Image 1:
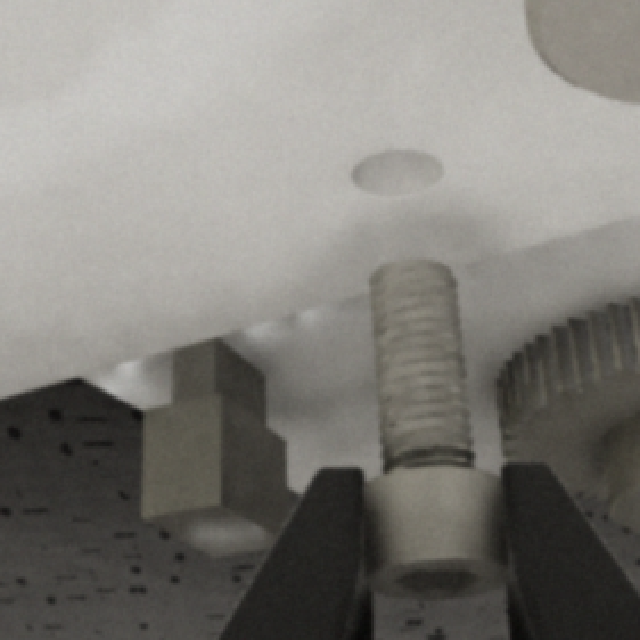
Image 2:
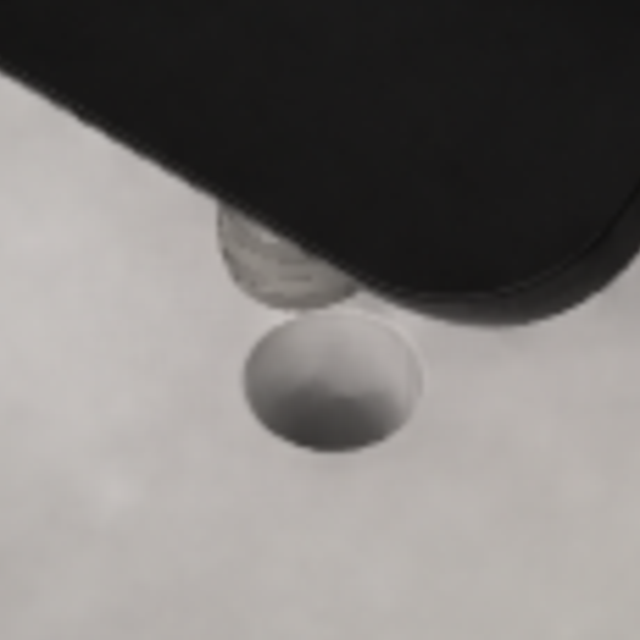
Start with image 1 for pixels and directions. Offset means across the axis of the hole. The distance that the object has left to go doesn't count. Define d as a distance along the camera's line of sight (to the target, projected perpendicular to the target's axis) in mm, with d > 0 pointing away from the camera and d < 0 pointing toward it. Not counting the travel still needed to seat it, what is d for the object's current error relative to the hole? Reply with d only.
-2.0
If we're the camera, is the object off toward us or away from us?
toward us
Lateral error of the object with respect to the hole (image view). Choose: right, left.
Right
